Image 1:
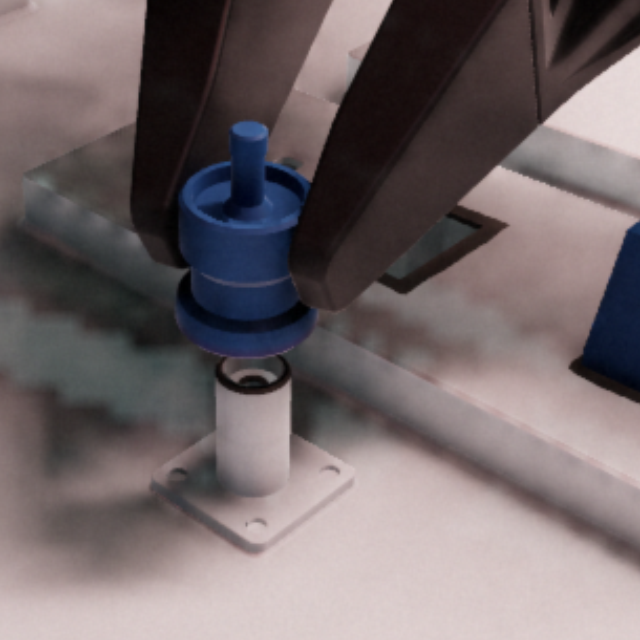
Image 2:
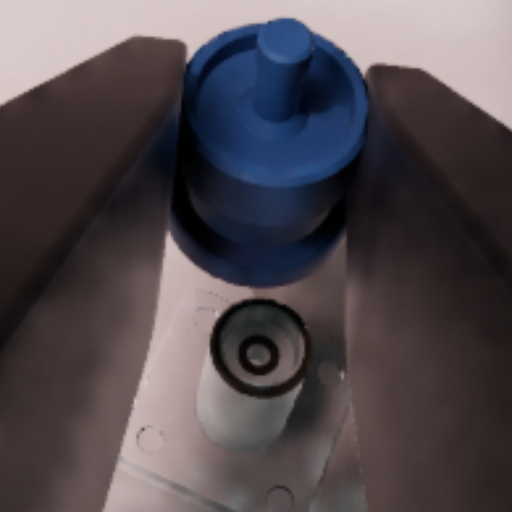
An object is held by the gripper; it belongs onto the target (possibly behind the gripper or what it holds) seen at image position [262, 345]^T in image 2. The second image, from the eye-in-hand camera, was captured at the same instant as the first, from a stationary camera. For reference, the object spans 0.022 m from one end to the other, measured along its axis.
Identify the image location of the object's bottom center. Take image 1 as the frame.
(246, 317)
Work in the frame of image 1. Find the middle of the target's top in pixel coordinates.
(252, 367)
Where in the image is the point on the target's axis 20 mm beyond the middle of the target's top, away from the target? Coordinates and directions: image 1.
(252, 210)
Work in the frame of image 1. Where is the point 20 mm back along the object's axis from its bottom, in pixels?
(248, 147)
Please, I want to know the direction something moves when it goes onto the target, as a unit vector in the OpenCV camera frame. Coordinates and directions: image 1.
[0.03, 0.85, 0.53]
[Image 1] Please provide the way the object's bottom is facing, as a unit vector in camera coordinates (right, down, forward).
[0.02, 0.82, 0.57]
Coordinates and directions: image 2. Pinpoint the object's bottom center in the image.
(255, 204)
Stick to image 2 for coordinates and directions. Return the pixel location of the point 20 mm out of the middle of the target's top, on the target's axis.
(297, 239)
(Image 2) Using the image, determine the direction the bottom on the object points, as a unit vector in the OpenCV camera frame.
[-0.05, 0.60, 0.80]
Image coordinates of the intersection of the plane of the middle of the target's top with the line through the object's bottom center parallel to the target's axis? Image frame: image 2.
(239, 265)
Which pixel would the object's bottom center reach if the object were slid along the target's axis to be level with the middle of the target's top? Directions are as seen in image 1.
(246, 407)
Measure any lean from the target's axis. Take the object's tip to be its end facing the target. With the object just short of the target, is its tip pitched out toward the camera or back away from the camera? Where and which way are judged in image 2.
Out toward the camera
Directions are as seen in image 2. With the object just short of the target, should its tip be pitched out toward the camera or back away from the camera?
Back away from the camera
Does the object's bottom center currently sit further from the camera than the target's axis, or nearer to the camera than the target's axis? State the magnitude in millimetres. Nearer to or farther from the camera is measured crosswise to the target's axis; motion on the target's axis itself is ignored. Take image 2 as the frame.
Further, 6 mm
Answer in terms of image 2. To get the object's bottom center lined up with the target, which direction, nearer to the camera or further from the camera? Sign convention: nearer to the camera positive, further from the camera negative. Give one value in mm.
+6
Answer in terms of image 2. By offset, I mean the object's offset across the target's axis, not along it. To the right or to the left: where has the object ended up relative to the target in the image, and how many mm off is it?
To the left, 4 mm
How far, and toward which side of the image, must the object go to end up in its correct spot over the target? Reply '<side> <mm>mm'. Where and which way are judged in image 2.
right 4mm
